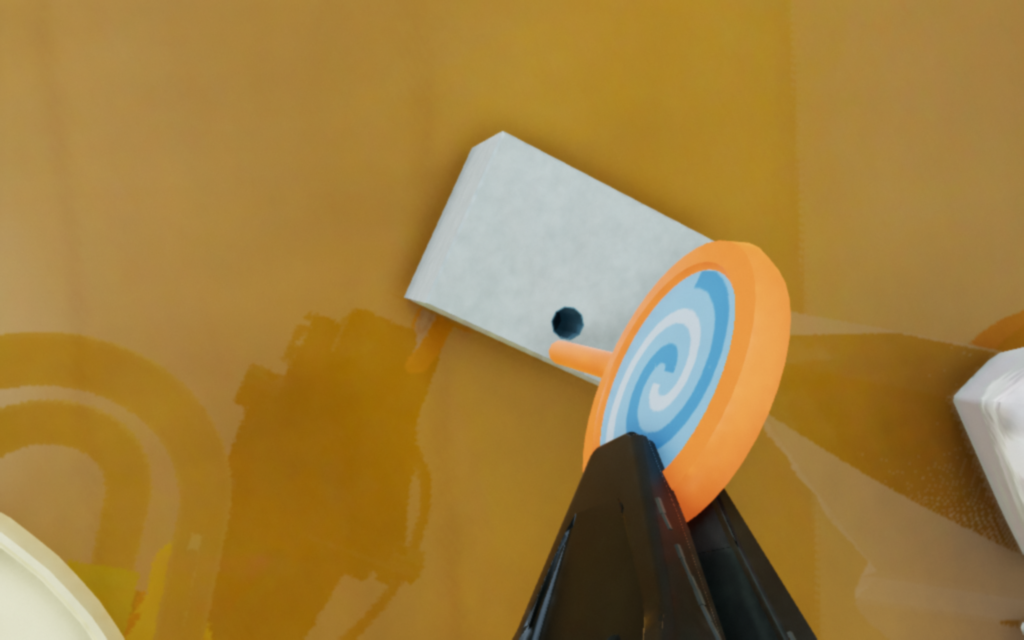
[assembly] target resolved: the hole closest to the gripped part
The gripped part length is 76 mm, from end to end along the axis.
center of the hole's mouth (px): (567, 323)
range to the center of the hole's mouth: 19.1 cm
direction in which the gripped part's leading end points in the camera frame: [-0.25, -0.05, 0.97]
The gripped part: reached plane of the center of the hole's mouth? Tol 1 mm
no
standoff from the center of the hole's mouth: 9.8 mm
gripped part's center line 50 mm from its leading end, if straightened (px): (665, 384)
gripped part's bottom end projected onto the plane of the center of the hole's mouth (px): (543, 347)
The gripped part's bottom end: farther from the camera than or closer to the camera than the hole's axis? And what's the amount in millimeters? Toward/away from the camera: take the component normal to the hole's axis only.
closer, 3.7 mm
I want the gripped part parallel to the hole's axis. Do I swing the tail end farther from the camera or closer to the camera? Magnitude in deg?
0 degrees
